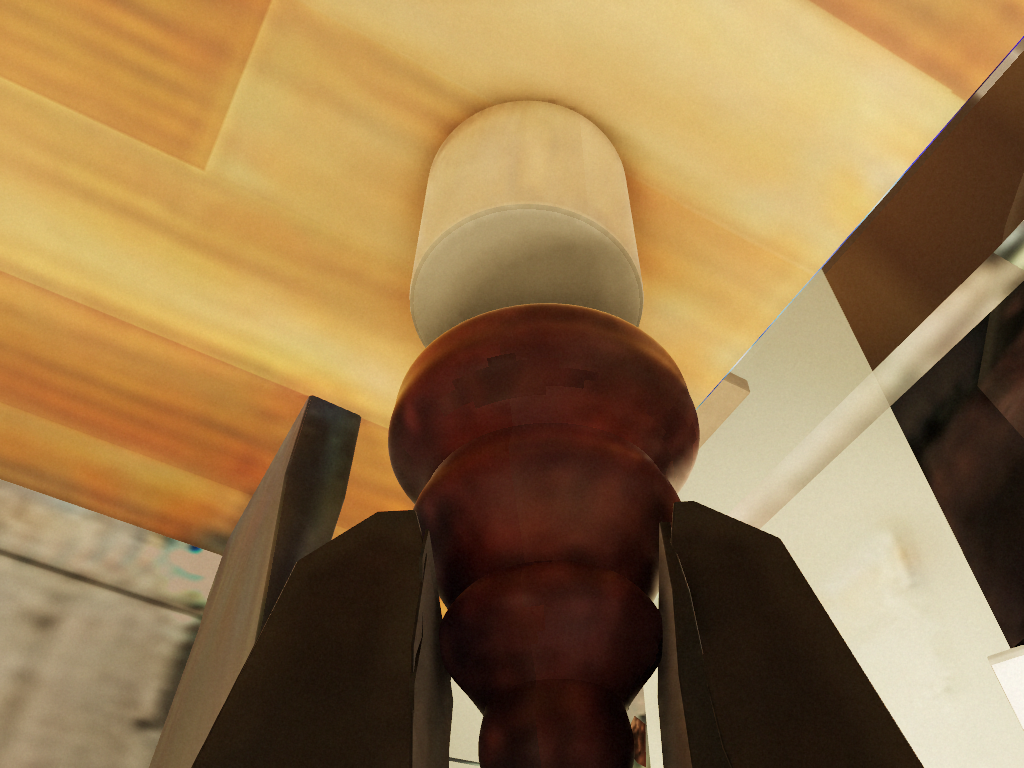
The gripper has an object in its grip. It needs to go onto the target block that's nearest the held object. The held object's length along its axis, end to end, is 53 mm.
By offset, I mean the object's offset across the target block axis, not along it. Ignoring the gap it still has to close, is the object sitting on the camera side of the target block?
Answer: No

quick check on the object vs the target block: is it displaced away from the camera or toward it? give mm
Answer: away from the camera, 3 mm

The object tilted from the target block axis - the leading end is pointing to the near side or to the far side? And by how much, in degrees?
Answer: 7.1° to the near side

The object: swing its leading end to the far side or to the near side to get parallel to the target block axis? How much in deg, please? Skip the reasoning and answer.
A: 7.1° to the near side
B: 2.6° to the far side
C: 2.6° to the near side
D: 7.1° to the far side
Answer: D

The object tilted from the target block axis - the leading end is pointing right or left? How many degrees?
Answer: 1.3° left

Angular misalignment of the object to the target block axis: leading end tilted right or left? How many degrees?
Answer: 1.3° left

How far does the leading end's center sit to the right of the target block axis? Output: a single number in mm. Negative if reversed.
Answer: +2

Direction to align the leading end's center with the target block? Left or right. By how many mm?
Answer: 2 mm left
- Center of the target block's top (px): [526, 310]
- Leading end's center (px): [541, 394]
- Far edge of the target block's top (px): [527, 401]
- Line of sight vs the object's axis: 46.5°
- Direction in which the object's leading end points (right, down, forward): [-0.01, -0.72, 0.70]
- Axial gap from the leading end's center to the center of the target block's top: 12 mm
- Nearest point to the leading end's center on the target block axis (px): [526, 372]
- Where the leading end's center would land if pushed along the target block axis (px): [540, 331]
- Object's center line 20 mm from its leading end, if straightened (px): [543, 523]
